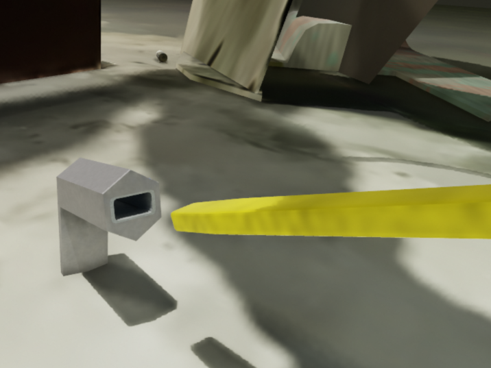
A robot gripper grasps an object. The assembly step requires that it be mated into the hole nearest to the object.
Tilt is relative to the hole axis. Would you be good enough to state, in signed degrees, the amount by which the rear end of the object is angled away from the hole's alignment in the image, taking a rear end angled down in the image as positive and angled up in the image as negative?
-11°

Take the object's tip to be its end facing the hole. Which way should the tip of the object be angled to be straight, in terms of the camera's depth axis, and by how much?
Toward the camera, 5°

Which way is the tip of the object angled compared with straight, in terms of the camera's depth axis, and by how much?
Away from the camera, 5°

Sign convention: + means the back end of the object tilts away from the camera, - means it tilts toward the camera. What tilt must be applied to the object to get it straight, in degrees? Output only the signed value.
+5

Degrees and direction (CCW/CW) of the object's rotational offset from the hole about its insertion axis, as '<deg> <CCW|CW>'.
7 CCW

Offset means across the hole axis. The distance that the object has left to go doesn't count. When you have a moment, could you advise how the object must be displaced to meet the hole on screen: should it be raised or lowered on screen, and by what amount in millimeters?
Lowered, 2.3 mm

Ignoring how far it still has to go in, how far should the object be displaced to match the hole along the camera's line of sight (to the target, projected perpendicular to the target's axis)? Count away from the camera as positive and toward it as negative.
-5.0 mm

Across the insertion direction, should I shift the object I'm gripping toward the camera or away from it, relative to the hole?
I should shift it toward the camera.
